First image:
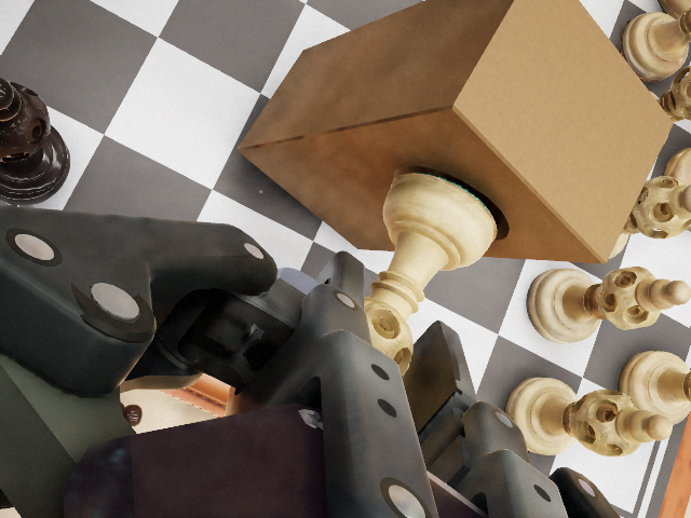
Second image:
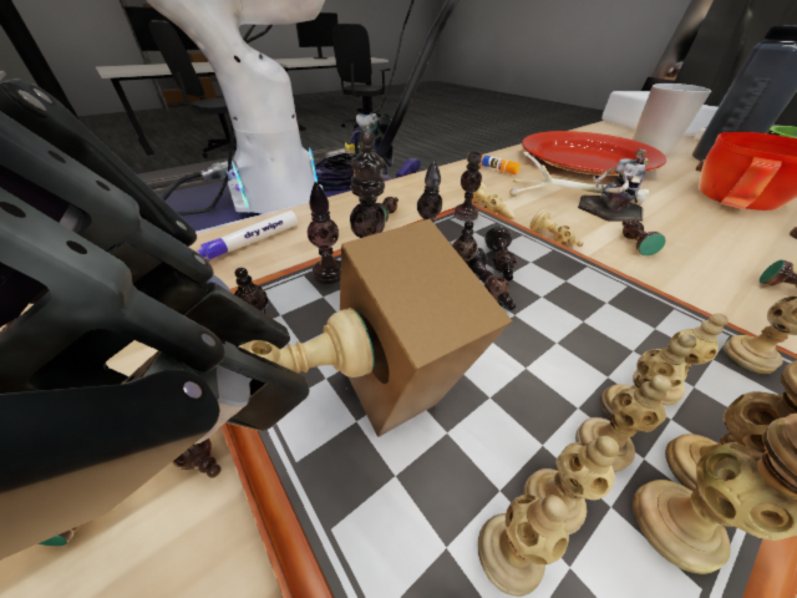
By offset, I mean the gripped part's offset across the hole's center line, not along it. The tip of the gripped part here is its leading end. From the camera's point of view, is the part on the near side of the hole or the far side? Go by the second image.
The near side.
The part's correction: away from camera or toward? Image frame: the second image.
Away from the camera.
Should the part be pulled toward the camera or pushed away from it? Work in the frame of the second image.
pushed
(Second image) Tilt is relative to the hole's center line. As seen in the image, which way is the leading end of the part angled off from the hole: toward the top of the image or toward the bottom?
bottom
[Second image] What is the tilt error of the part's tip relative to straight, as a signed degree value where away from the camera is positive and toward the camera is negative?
+4°
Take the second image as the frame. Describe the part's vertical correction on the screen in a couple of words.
Move it down
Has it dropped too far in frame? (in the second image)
No
